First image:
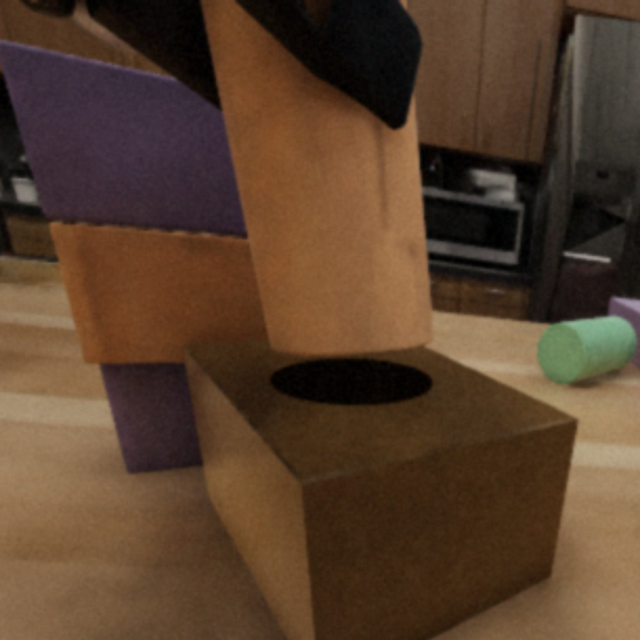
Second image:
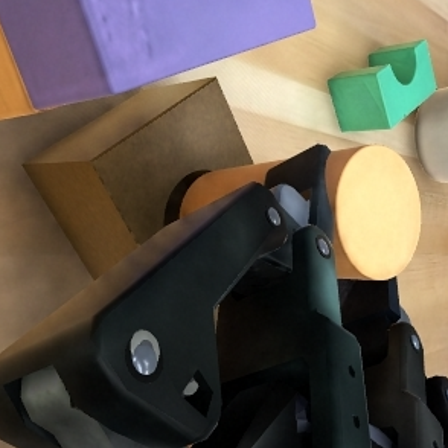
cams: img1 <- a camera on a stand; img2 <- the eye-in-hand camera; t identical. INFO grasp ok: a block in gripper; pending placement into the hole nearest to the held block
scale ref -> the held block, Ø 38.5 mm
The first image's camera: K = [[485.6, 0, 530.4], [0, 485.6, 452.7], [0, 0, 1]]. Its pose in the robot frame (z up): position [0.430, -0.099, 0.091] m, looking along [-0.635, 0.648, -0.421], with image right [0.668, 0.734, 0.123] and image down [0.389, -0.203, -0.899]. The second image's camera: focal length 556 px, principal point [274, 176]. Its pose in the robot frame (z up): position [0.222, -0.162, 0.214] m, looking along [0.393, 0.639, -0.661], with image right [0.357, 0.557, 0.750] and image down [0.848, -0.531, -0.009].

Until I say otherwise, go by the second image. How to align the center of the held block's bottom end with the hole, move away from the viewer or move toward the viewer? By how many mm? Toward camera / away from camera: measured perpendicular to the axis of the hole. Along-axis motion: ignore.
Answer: 0 mm
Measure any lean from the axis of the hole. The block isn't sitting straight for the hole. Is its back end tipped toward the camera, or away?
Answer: Toward
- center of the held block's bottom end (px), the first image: [356, 343]
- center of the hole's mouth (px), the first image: [355, 378]
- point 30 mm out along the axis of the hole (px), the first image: [352, 254]
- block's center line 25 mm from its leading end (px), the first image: [341, 234]
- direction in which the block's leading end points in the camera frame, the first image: [0.01, 0.93, 0.37]
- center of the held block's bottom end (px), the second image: [221, 220]
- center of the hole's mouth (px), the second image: [204, 219]
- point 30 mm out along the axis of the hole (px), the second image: [261, 223]
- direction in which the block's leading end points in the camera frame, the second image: [-0.66, 0.09, 0.74]
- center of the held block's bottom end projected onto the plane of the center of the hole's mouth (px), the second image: [205, 219]
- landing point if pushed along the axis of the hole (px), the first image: [357, 378]
